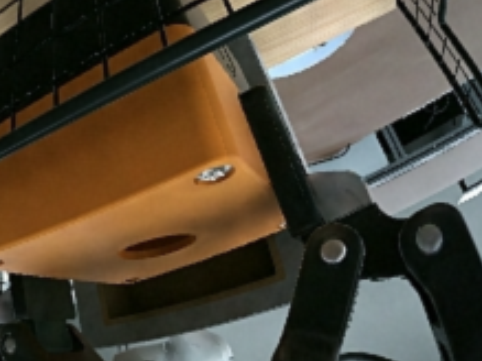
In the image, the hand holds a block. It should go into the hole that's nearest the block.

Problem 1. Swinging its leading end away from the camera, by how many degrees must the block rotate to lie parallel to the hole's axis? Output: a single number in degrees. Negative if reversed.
0
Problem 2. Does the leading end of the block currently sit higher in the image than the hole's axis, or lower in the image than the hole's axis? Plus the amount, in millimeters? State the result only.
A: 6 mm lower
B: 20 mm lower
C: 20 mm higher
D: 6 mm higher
C
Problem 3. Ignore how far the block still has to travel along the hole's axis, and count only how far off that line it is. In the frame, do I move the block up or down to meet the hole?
down
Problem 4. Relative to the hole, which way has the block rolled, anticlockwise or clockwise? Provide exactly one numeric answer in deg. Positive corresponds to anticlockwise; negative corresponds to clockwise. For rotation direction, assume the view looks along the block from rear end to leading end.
2
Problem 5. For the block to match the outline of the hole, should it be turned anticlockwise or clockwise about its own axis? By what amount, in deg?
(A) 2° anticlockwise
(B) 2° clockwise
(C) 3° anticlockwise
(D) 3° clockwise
B
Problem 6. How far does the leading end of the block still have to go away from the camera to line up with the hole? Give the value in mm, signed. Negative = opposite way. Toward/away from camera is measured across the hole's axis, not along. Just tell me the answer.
9
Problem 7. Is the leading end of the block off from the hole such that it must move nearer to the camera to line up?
no
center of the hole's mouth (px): [167, 223]
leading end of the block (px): [187, 177]
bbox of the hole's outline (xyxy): [85, 118, 277, 319]
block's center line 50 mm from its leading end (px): [111, 132]
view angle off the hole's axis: 29°
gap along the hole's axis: 18 mm
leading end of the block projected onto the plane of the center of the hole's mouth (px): [204, 187]
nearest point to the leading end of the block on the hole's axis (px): [146, 216]
